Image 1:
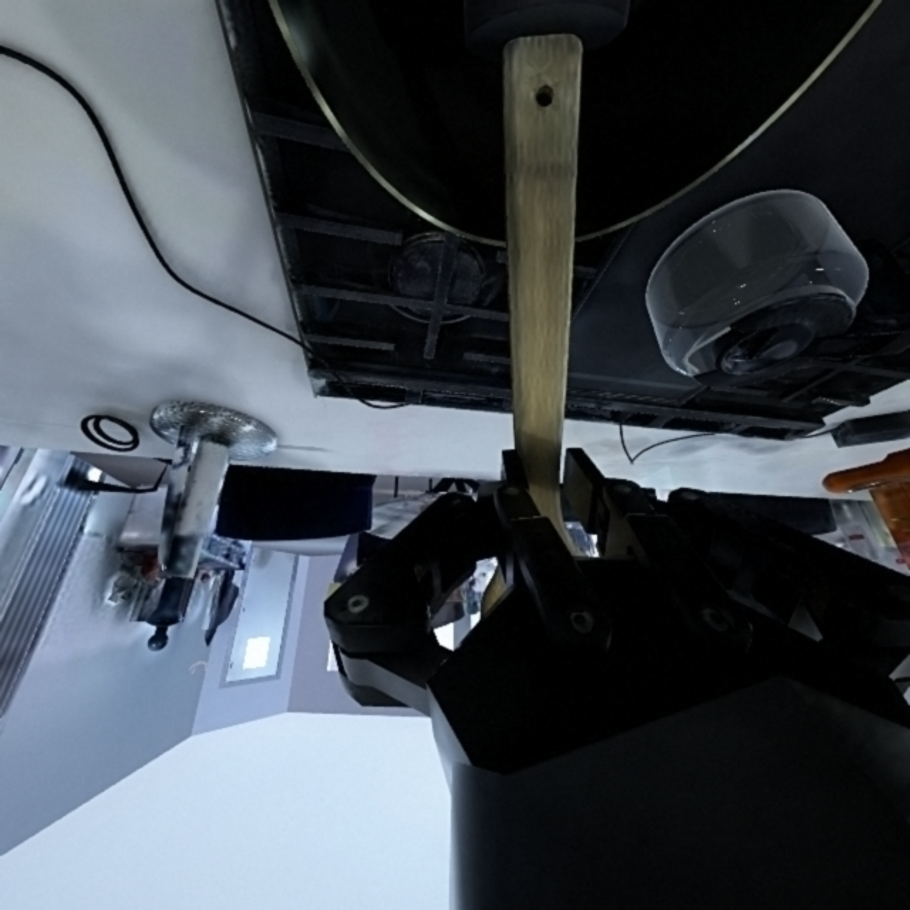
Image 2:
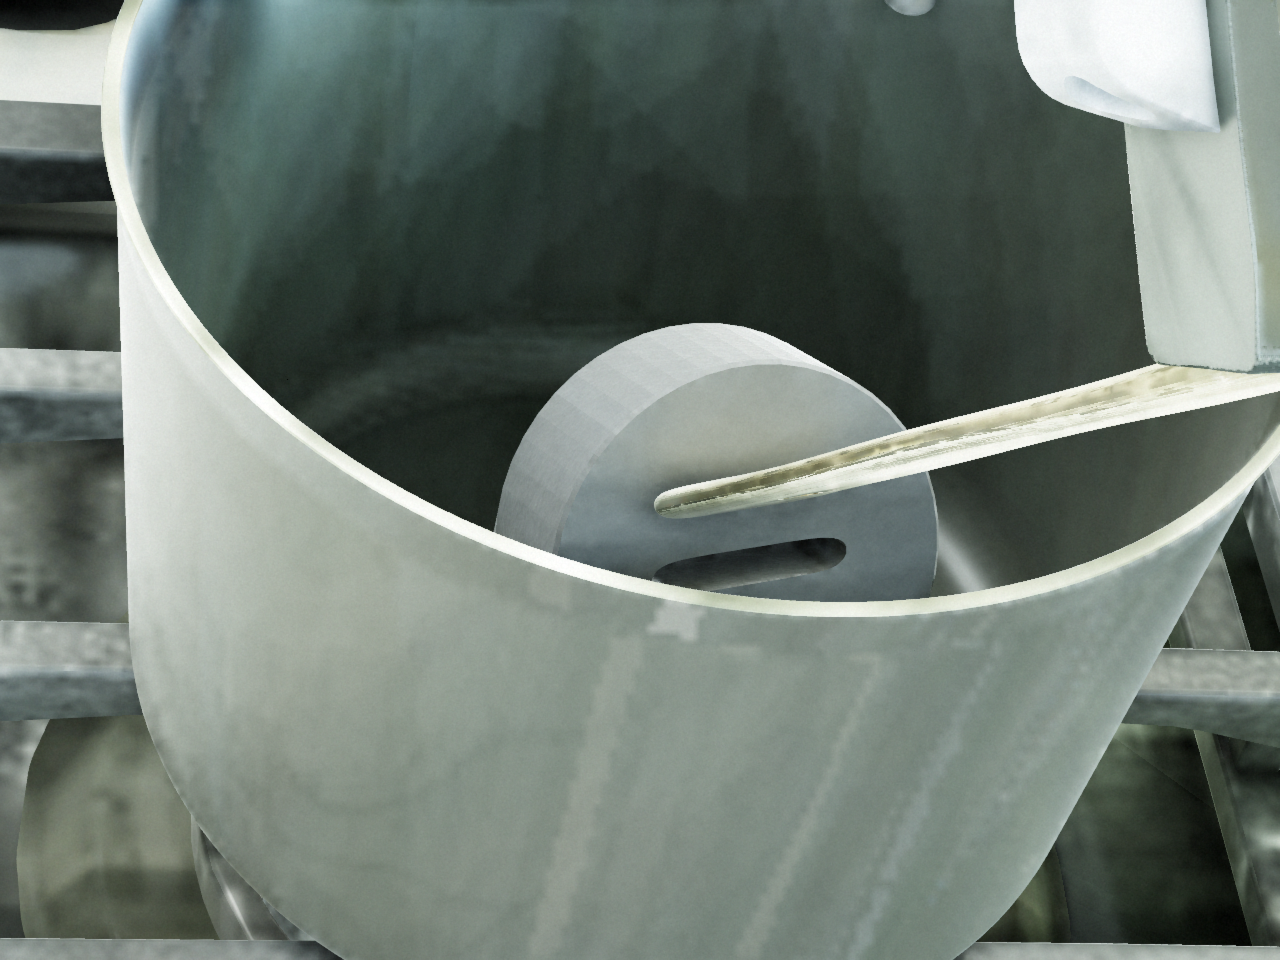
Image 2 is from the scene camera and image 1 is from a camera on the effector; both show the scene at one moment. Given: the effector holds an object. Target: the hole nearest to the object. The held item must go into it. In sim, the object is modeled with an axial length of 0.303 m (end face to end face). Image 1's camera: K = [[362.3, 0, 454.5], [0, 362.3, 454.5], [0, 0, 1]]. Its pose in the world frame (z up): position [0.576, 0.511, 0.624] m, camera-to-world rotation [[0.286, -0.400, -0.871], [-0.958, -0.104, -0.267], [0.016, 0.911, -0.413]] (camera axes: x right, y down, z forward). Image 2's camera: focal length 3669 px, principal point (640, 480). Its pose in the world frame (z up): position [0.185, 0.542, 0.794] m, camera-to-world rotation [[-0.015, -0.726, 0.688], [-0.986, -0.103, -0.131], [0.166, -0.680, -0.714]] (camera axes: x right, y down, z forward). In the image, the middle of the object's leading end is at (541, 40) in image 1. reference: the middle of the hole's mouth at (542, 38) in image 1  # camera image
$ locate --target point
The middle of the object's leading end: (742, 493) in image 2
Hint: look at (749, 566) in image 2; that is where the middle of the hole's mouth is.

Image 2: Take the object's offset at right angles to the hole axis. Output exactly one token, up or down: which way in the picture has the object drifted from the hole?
up
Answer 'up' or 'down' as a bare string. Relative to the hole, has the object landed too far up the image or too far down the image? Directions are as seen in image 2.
up
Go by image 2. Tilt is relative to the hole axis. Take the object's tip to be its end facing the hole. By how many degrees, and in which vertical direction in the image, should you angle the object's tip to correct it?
22° up
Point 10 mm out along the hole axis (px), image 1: (540, 76)
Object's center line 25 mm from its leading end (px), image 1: (542, 122)
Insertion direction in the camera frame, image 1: [-0.04, -0.82, -0.56]
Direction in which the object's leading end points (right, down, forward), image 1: [-0.06, -0.98, -0.21]
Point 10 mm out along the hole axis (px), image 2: (778, 586)
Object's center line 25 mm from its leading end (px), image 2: (814, 471)
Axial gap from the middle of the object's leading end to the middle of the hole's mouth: 3.4 mm
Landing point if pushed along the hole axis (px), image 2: (733, 487)
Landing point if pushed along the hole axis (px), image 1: (542, 26)
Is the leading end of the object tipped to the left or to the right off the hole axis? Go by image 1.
Left
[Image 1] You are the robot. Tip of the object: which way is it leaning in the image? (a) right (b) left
b
